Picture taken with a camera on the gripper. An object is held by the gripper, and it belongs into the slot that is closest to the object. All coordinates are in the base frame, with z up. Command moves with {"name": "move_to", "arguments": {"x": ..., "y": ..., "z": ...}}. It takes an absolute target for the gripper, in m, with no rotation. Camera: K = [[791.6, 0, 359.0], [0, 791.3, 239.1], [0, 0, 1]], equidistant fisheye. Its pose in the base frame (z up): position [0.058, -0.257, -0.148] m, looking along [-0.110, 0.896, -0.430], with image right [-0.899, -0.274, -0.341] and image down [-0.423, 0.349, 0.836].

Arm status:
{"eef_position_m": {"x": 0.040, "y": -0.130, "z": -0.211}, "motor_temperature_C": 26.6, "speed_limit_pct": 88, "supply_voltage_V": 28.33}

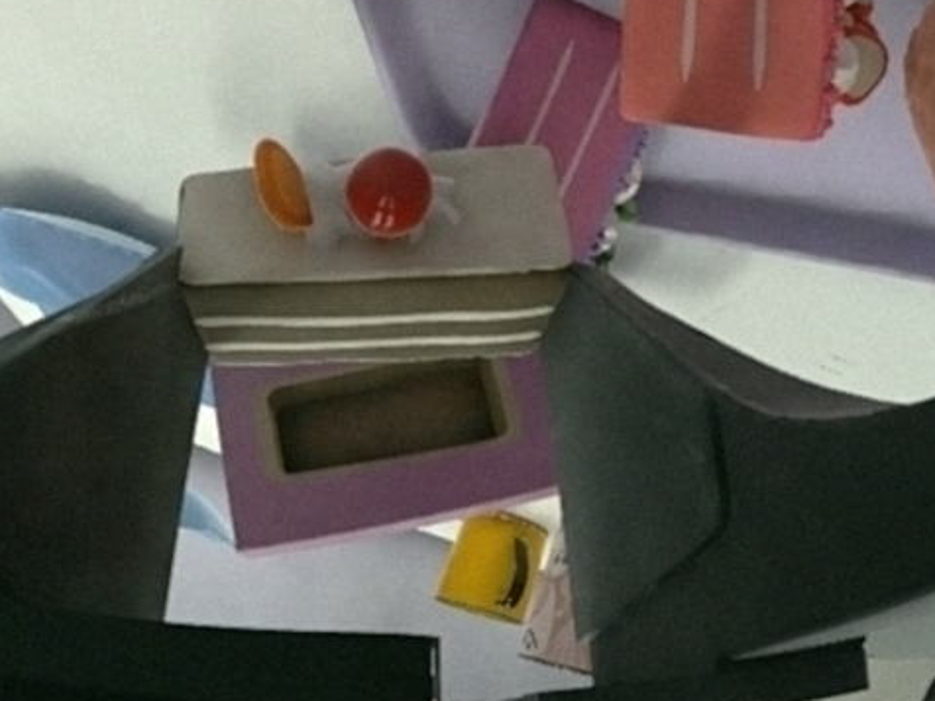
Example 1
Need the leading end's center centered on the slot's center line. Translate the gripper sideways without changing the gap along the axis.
{"name": "move_to", "arguments": {"x": 0.035, "y": -0.132, "z": -0.211}}

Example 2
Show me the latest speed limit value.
88%

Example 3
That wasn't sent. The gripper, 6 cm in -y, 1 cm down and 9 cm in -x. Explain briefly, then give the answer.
Now at {"x": 0.040, "y": -0.130, "z": -0.211}
Move by {"x": -0.090, "y": -0.060, "z": -0.010}
x: 0.040 - 0.090 = -0.050
y: -0.130 - 0.060 = -0.190
z: -0.211 - 0.010 = -0.221
Answer: {"name": "move_to", "arguments": {"x": -0.050, "y": -0.190, "z": -0.221}}
